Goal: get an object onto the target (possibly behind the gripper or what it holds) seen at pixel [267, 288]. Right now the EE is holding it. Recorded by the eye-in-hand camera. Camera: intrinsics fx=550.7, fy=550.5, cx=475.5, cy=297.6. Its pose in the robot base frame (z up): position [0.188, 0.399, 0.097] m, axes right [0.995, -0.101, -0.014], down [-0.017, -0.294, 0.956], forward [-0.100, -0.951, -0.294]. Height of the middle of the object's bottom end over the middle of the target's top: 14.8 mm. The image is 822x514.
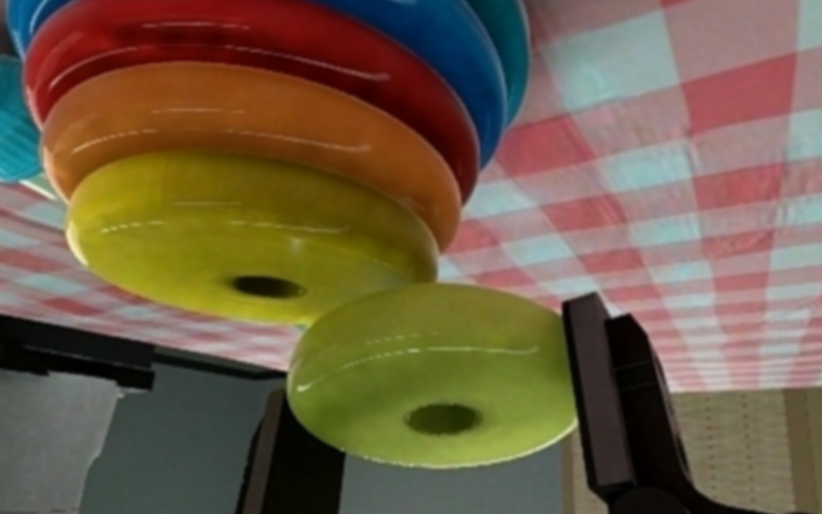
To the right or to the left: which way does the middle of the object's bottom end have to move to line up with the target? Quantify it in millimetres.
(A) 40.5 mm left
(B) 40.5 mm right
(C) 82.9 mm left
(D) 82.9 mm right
A
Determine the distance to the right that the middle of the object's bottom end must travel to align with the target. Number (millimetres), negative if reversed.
-40.5
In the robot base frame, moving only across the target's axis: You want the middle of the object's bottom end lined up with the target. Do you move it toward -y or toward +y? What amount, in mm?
+y, 12.4 mm
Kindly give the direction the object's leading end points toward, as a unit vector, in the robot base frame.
[-0.08, -0.33, -0.94]
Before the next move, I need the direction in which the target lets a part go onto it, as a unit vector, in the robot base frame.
[0.00, 0.00, -1.00]
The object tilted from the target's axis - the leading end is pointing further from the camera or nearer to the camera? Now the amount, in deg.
Further, 20°
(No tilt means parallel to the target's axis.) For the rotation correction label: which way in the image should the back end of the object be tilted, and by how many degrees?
Right, 2°
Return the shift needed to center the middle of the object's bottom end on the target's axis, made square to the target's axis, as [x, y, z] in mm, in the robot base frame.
[-38.5, 12.4, 0.0]
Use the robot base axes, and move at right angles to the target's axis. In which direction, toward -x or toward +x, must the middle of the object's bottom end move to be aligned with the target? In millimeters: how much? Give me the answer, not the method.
-x, 38.5 mm
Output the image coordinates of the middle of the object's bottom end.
(443, 362)
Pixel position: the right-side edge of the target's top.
(427, 300)
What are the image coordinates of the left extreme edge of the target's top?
(86, 274)
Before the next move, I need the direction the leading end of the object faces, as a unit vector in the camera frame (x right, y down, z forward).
[-0.03, -0.80, 0.60]
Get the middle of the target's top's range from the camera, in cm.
13.2 cm
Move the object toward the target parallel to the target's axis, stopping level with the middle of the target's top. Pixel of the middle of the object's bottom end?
(445, 301)
